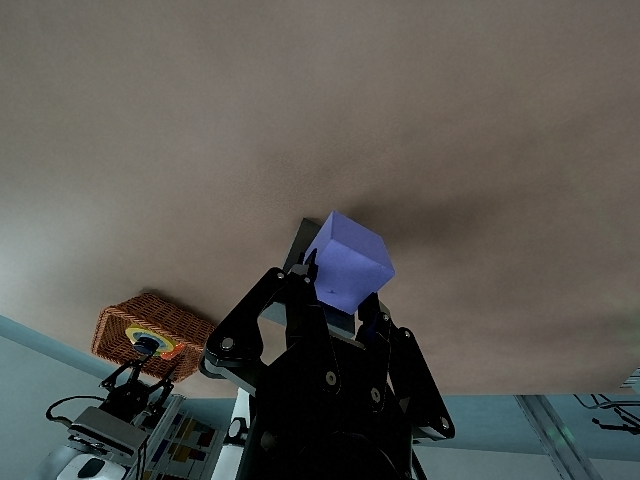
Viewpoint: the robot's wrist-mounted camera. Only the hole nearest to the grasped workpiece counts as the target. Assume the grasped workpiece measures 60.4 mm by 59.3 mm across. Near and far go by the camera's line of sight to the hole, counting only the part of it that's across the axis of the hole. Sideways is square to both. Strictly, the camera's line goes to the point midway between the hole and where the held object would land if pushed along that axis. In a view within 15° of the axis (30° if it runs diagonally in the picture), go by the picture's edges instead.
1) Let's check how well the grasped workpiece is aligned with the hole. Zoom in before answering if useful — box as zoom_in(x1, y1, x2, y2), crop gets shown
zoom_in(250, 230, 400, 380)
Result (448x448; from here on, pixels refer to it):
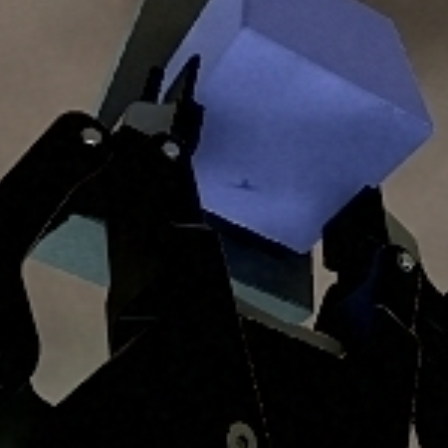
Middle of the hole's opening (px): (211, 153)
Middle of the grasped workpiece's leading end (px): (228, 153)
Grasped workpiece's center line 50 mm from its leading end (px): (309, 52)
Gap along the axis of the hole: 4.1 mm
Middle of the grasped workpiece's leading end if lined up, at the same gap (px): (217, 147)
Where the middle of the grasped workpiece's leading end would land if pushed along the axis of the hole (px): (222, 159)

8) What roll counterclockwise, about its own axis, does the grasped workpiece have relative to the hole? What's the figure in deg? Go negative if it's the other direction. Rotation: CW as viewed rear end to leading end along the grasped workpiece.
0

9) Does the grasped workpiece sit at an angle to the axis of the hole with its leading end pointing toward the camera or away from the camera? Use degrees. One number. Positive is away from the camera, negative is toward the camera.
-4

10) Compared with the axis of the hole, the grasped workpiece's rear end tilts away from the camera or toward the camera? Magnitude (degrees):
Away, 4 degrees

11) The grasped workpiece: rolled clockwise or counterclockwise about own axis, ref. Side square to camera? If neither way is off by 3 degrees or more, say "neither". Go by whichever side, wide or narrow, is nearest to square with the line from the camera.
Counterclockwise

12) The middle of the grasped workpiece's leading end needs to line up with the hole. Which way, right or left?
Left
